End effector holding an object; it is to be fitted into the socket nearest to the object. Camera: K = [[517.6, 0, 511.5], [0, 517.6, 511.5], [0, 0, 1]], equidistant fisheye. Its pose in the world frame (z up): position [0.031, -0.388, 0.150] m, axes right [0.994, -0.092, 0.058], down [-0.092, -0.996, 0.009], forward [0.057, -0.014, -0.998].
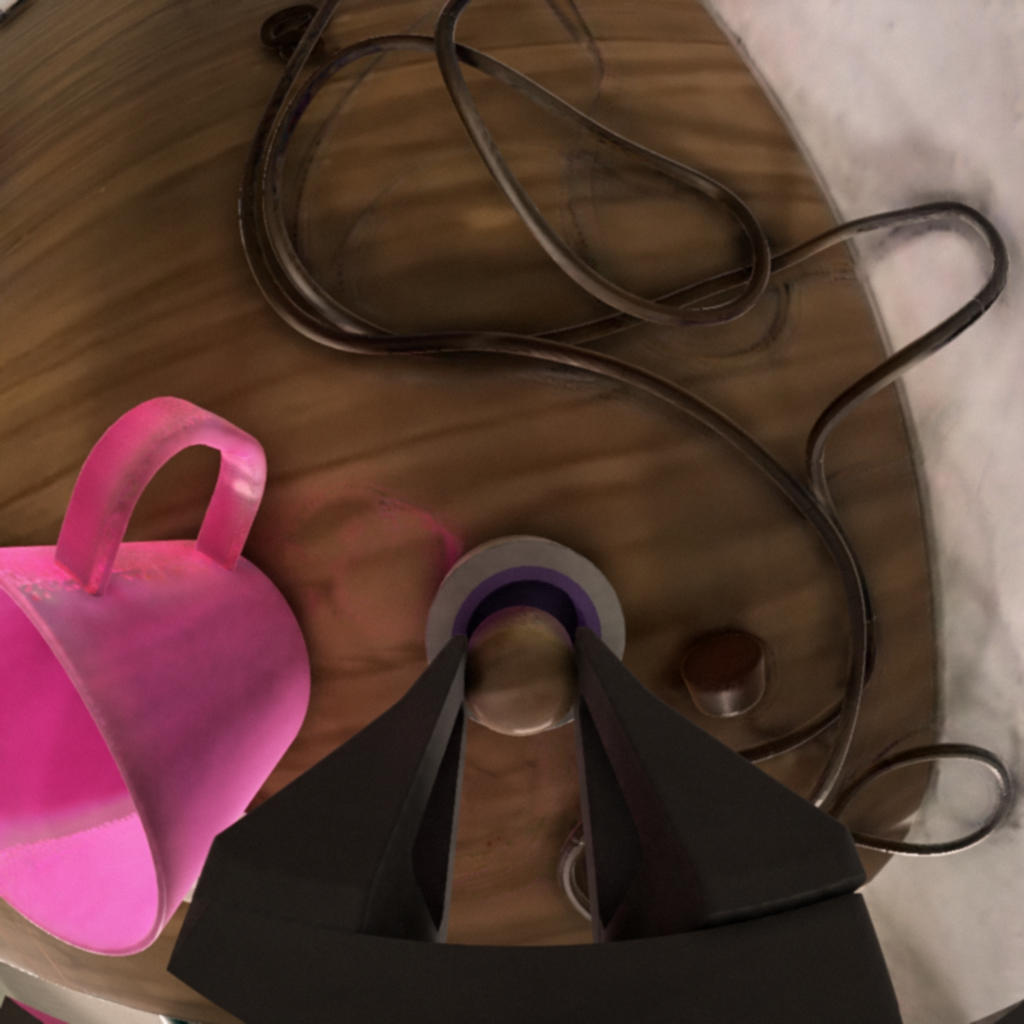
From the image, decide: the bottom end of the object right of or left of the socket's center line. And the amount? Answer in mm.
Left, 2.8 mm
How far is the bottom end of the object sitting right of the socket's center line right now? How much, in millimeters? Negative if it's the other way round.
-2.8
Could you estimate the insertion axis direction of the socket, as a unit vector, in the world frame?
[0.00, 0.00, -1.00]
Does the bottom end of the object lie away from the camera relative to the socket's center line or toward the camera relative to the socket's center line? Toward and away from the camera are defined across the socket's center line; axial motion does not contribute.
Away
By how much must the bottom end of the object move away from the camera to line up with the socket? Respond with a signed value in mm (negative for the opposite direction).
-2.4
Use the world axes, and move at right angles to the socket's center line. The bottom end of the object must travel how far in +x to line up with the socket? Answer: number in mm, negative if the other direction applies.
2.3
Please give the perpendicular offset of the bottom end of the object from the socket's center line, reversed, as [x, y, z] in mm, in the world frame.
[2.3, 2.8, 0.0]
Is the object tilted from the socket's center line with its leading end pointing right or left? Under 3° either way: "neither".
Right
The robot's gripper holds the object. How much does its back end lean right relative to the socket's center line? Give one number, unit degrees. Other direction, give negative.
-4
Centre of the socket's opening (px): (527, 641)
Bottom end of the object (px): (519, 656)
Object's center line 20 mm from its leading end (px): (520, 686)
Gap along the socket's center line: 2.4 mm
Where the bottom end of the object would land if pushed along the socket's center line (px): (519, 653)
